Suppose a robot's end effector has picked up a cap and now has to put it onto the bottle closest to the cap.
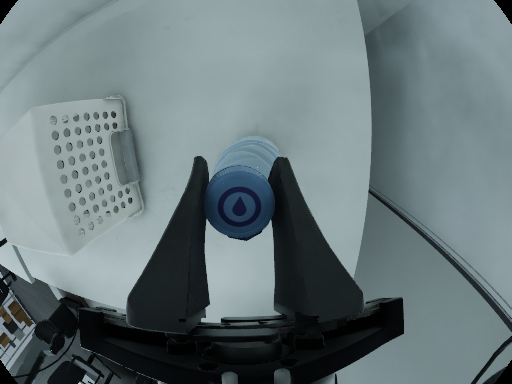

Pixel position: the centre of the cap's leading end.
(238, 196)
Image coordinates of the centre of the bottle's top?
(240, 220)
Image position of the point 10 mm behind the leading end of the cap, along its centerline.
(239, 204)
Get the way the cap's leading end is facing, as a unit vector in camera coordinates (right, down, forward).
[-0.10, -0.32, 0.94]
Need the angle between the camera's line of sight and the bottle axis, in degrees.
27°
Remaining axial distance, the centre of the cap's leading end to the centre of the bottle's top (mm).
2.8 mm
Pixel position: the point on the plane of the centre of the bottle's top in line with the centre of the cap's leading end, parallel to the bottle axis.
(239, 194)
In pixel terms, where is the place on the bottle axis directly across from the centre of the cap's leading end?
(240, 222)
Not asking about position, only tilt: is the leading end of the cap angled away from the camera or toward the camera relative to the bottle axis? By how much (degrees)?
Away, 3°
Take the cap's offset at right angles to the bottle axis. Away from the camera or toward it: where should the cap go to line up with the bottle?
Away from it
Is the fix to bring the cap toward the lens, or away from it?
Away from the lens, 13.2 mm.
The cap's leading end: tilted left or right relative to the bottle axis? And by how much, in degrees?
Left, 7°
